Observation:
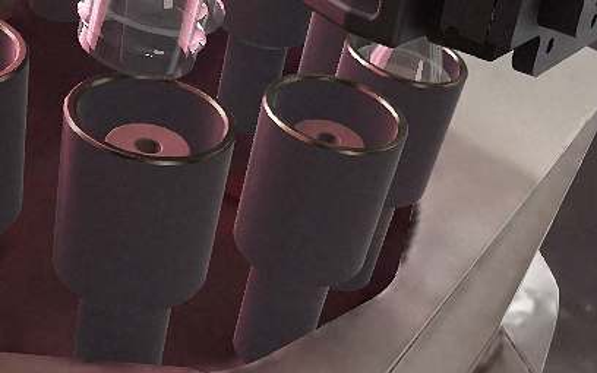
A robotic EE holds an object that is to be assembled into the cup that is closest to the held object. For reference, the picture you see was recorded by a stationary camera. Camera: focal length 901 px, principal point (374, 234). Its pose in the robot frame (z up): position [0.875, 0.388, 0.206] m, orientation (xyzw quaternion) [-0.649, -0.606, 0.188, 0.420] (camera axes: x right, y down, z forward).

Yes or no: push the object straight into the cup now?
No. Swing the object's tail end 6° left, pivoting on its bottom. Move the object 5.3 mm right. Then push it straight in.
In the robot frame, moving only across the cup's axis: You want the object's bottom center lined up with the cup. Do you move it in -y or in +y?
+y
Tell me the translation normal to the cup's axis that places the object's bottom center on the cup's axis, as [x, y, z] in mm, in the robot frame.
[-0.5, 5.3, 0.0]
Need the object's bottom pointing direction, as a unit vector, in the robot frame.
[-0.04, -0.10, -0.99]
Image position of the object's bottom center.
(137, 46)
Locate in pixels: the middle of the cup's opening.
(153, 113)
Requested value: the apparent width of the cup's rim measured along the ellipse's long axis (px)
152 px
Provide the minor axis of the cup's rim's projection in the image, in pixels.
76 px
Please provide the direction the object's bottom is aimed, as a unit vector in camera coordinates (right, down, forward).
[-0.36, 0.74, 0.57]
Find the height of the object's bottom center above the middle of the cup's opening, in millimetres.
16.6 mm
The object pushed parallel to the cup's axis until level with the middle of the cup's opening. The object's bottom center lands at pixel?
(129, 111)
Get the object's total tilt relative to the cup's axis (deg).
6°
